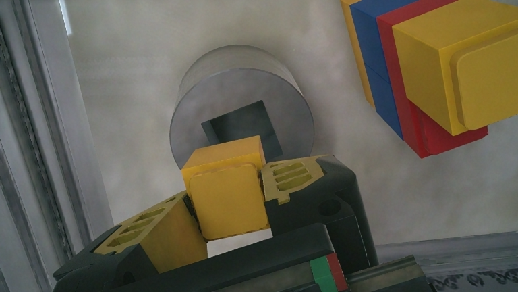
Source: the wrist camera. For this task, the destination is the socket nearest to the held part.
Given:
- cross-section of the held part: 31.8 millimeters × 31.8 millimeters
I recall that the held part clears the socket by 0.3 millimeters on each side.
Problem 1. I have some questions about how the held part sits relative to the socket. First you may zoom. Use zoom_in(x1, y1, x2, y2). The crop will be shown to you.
zoom_in(120, 62, 350, 292)
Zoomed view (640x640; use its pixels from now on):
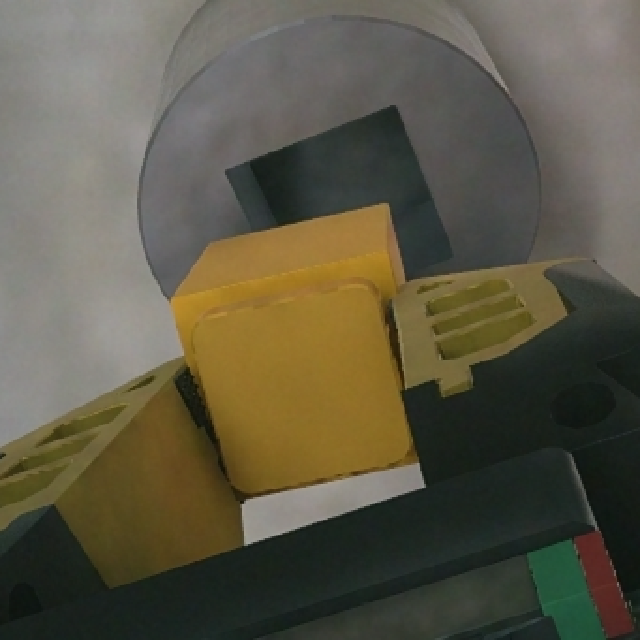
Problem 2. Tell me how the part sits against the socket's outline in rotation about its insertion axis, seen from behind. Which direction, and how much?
Clockwise, 8 degrees
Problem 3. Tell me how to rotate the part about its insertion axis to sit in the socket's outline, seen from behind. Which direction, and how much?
Counterclockwise, 8 degrees
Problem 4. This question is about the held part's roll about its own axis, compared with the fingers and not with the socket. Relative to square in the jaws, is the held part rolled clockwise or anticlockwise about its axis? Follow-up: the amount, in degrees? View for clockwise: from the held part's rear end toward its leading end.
7 deg clockwise
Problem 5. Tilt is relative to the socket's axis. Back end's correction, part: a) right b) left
a
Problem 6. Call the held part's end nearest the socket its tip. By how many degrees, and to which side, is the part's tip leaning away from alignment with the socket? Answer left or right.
4 degrees, right
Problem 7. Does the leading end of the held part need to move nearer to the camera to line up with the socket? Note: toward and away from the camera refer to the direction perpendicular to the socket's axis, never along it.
yes
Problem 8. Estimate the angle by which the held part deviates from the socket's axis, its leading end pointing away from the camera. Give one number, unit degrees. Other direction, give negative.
+15
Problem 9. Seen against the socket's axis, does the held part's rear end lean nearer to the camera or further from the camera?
nearer
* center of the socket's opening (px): [342, 214]
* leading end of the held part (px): [319, 309]
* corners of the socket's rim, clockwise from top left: [223, 170], [395, 104], [455, 256], [293, 316]
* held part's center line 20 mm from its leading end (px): [312, 343]
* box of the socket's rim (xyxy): [223, 104, 455, 316]
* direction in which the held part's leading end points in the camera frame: [0.00, -0.20, 0.98]
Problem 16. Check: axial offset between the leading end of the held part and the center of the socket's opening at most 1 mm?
no
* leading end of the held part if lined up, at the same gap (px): [347, 247]
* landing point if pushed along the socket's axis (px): [316, 274]
